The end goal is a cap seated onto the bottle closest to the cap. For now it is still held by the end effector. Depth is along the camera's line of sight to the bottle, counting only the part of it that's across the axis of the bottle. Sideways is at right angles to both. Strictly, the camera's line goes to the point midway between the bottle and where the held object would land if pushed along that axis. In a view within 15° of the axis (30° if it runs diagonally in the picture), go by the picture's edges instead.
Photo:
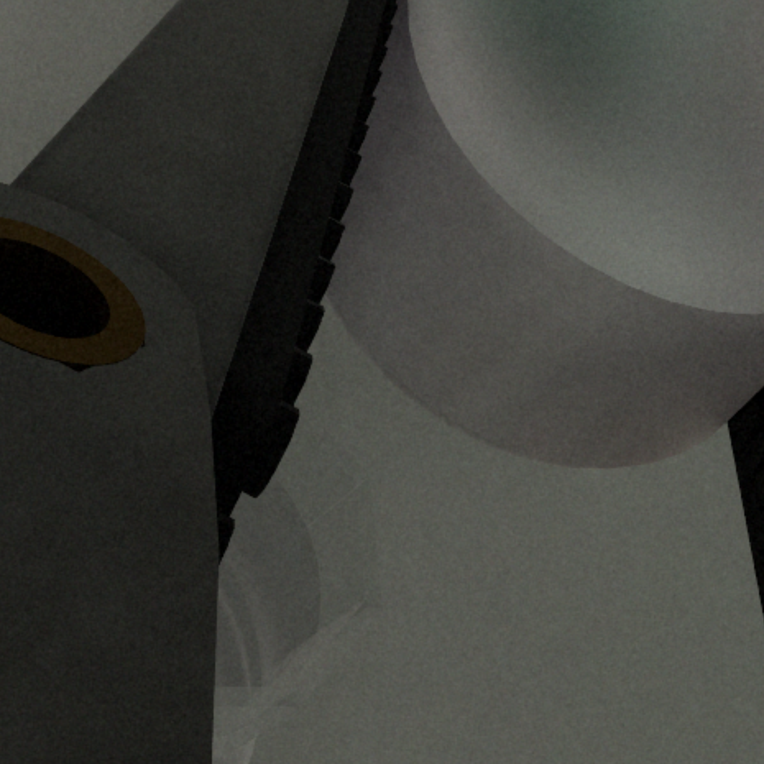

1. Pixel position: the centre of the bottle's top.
(221, 532)

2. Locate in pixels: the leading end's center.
(523, 251)

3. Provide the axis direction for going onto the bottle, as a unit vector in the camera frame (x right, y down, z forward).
[-0.43, 0.52, 0.74]

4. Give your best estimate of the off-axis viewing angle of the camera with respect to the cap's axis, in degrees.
44°

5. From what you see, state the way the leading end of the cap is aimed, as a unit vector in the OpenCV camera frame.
[-0.38, 0.63, 0.68]

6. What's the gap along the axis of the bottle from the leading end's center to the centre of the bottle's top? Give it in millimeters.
37 mm

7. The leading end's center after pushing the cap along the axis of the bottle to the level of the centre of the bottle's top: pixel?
(292, 455)

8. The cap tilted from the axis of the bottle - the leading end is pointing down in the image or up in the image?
down

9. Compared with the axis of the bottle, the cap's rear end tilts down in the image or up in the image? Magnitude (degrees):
up, 7°

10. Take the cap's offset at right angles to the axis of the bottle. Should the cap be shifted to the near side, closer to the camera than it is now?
Yes
